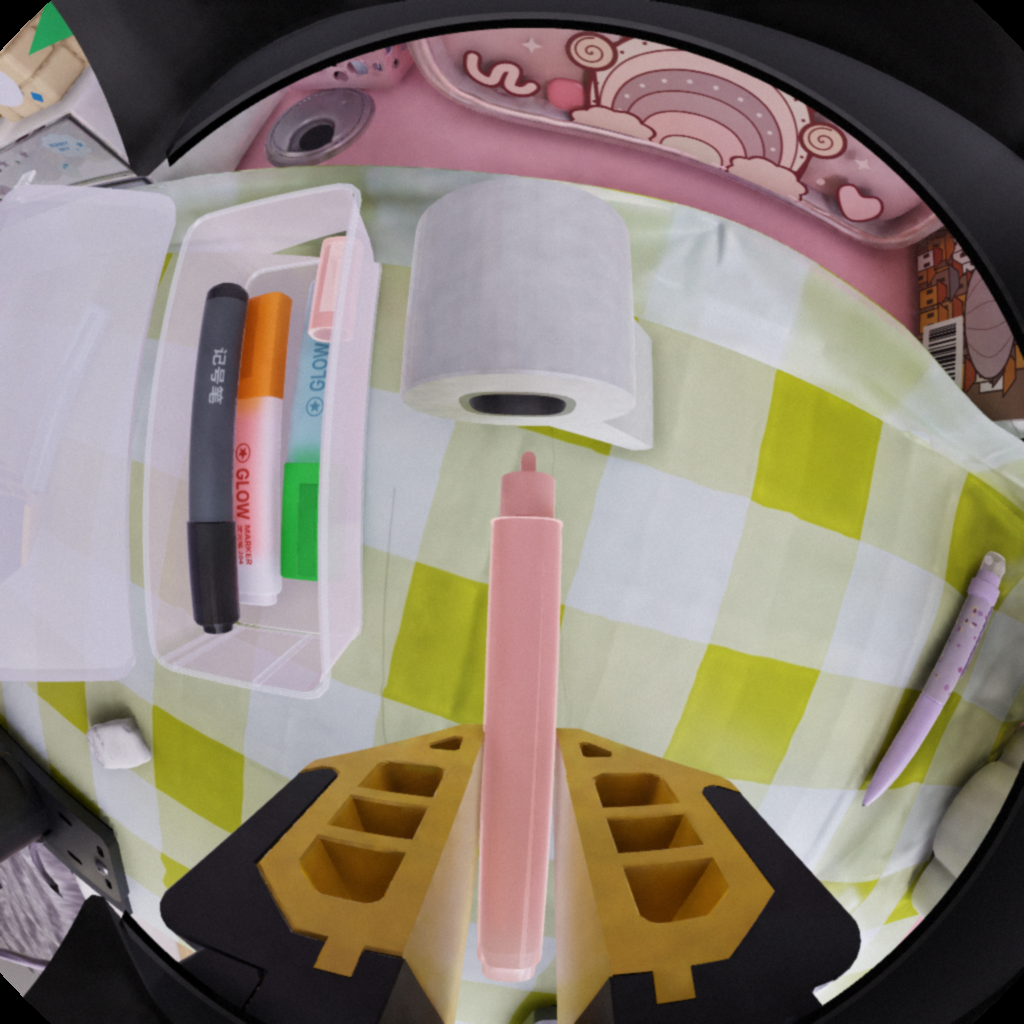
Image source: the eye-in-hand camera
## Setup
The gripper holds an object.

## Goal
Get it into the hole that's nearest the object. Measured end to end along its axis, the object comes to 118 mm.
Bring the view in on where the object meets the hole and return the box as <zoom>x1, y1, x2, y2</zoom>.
<zoom>350, 380, 800, 830</zoom>
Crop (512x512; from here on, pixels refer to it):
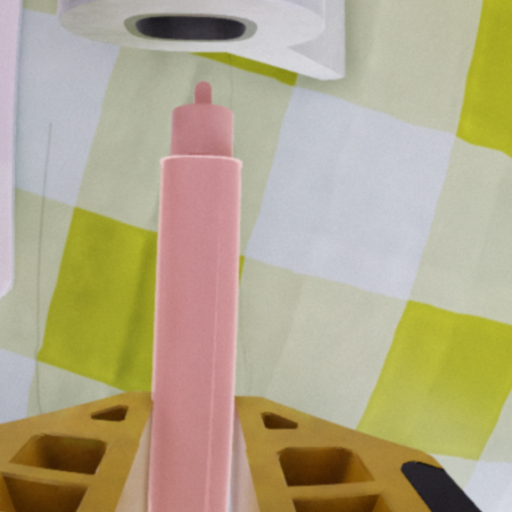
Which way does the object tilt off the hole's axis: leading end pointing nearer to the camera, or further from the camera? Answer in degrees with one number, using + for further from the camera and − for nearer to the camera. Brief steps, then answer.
If it were straight, the object would be seen about 83° from end-on
It's seen about 68° from end-on
Its rear end leans 83 - 68 = 15° nearer to the camera, so its leading end points further from the camera
So: 15
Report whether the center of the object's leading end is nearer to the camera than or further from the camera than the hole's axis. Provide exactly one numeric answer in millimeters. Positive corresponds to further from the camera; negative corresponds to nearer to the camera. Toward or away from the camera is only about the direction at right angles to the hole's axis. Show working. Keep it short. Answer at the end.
Leading end at x=203, y=81, hole at x=190, y=29
Gap along the axis ≈ 9.0 mm
Pushed straight in, it lands at x=204, y=34
Its miss has a component of 4.6 px further from the camera
Scale that way ≈ 1.13 px/mm
Offset = 4.6 / 1.13 = 4.1 mm
So: 4.1
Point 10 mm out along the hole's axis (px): x=189, y=83
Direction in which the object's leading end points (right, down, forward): [0.04, -0.97, 0.25]
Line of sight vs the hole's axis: 78°
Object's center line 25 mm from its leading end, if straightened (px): x=199, y=215
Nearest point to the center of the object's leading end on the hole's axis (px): x=189, y=78
